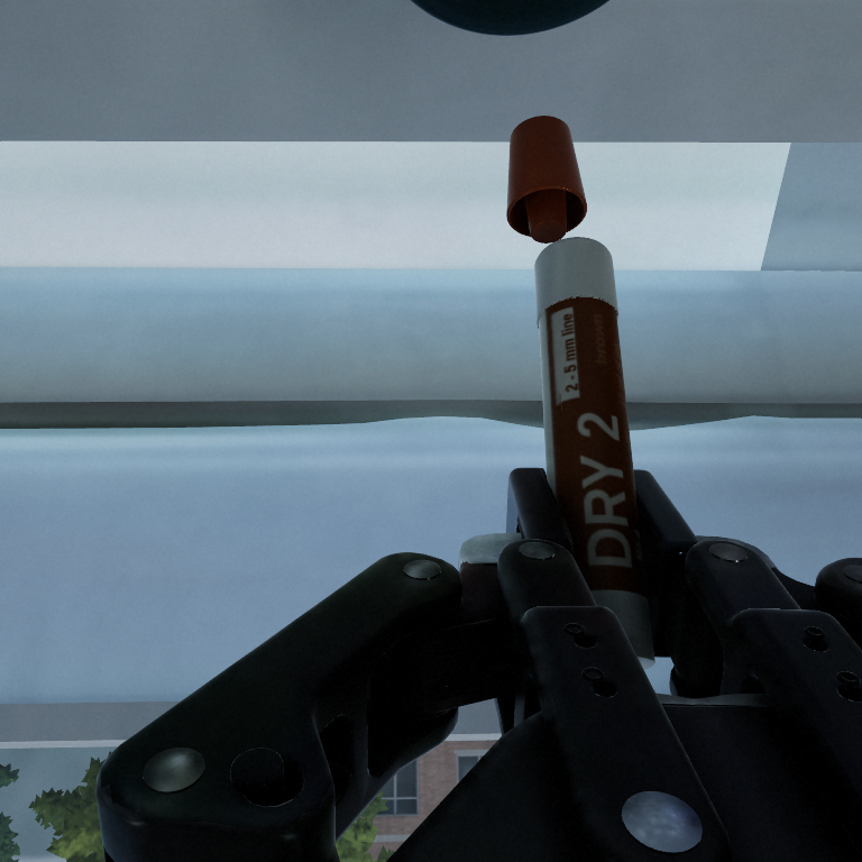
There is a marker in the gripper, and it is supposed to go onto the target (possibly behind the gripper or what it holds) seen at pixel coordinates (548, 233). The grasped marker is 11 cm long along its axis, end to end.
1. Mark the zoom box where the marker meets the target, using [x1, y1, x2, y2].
[460, 180, 670, 390]
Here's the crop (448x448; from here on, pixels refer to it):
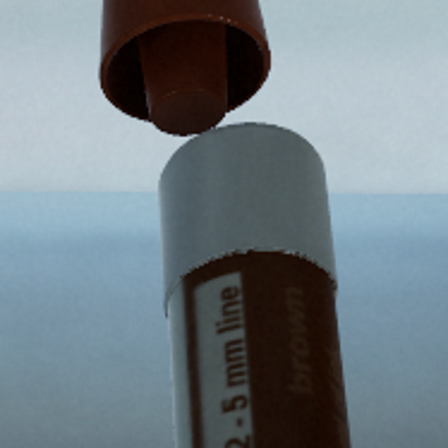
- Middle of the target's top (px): (188,114)
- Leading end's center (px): (240,175)
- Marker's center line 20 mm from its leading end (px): (253,328)
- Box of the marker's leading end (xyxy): [157, 118, 324, 227]
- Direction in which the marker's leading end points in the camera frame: [0.02, -0.88, 0.48]

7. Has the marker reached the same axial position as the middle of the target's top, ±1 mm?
No
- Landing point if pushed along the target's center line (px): (234,117)

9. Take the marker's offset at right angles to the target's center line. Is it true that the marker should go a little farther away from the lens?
No

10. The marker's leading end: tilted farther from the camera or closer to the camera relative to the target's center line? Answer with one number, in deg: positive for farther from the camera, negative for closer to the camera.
6

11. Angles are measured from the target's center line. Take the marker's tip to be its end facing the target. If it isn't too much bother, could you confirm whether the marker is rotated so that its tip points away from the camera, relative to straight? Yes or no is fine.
Yes
